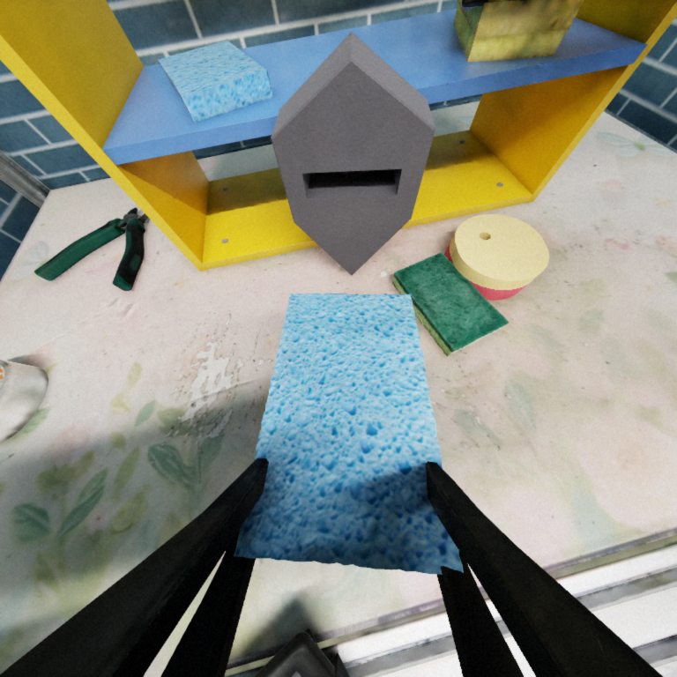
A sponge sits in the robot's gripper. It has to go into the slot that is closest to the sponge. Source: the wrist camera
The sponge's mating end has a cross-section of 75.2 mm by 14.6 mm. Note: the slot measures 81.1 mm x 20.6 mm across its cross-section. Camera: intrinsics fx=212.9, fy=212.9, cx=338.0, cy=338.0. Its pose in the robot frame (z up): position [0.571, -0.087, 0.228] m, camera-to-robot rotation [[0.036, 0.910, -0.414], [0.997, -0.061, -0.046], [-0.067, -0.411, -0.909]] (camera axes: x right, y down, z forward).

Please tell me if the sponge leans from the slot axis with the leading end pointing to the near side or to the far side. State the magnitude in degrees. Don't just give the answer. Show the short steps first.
If it were straight, the sponge would be seen about 56° from end-on
It's seen about 48° from end-on
Its back end leans 56 - 48 = 8° to the near side, so its leading end points to the far side
So: far side, 8°

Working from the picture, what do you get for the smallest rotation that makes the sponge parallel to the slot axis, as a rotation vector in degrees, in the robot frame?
[1, 8, 0]

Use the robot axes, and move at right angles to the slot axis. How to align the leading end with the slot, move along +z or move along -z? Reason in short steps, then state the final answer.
Move right ≈ 0.0 mm, along [0.07, 1.00, -0.03]
Move to the far side ≈ -3.1 mm, along [0.00, -0.03, -1.00]
z: 0.0 × -0.03 + -3.1 × -1.0 = 3.1 mm
So: +z

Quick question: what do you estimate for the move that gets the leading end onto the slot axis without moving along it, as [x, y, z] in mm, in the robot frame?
[0.0, 0.1, 3.0]

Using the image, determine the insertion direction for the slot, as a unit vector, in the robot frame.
[-1.00, 0.07, 0.00]

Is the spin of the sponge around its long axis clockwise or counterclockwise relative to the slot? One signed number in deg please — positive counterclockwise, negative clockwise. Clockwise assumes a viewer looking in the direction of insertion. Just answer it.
-1

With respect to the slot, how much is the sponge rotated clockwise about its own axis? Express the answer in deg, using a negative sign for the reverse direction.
1

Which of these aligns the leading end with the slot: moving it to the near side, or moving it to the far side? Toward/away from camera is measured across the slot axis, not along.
near side

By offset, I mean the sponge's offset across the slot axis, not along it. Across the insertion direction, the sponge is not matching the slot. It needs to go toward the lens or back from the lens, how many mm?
Toward the lens, 3.1 mm.
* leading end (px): [349, 300]
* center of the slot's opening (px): [351, 184]
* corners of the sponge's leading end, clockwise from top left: [289, 292], [411, 292], [405, 307], [294, 307]
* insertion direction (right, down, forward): [0.03, -0.91, 0.41]
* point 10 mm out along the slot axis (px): [351, 192]
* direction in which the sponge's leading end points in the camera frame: [0.04, -0.85, 0.53]
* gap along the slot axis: 116.1 mm
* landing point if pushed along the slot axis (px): [351, 188]
